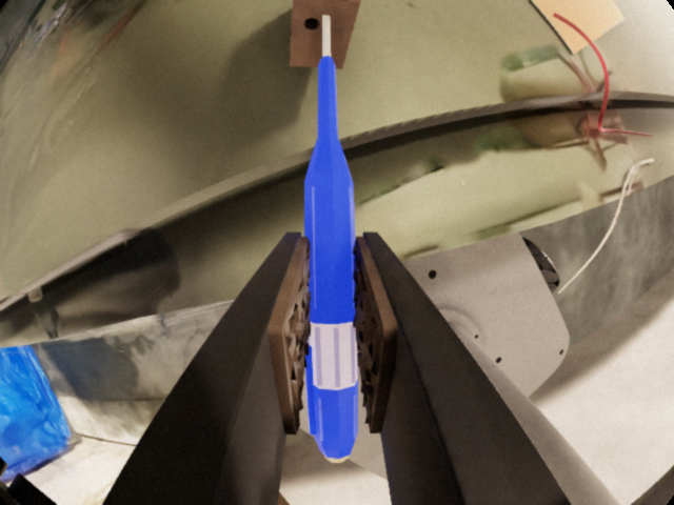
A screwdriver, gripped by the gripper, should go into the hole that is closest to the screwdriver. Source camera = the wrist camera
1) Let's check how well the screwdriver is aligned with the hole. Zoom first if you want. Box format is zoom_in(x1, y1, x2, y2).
zoom_in(260, 0, 370, 110)
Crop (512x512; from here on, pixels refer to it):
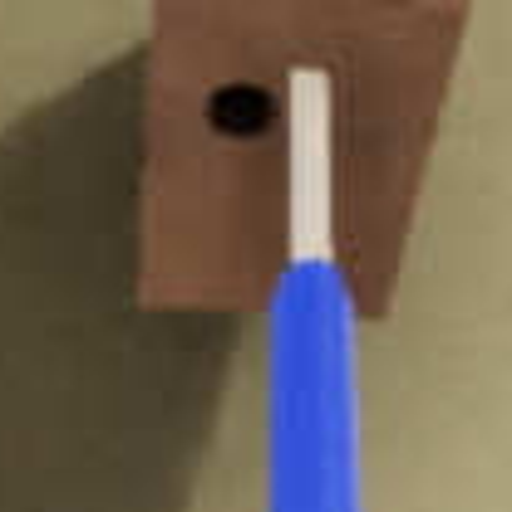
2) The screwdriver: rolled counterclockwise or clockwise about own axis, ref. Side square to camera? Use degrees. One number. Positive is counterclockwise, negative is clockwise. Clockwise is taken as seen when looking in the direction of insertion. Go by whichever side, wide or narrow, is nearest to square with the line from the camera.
-8
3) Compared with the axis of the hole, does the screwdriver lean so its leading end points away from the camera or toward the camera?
toward
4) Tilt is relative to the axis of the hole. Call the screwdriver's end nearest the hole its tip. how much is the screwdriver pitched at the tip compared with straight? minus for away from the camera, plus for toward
+6°
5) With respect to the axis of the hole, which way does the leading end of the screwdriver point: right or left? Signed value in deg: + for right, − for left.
0
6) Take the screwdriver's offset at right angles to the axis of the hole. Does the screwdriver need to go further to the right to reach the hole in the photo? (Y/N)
N
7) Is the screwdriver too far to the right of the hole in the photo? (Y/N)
Y
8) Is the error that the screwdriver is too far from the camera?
No
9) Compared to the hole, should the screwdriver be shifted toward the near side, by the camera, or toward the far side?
Toward the far side, 4.9 mm.
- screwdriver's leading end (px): (309, 70)
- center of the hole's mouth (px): (240, 110)
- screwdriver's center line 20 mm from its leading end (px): (310, 216)
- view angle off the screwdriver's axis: 39°
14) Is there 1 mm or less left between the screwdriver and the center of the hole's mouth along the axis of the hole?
yes
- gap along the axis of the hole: 0.4 mm
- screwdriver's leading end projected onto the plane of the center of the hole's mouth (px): (309, 68)
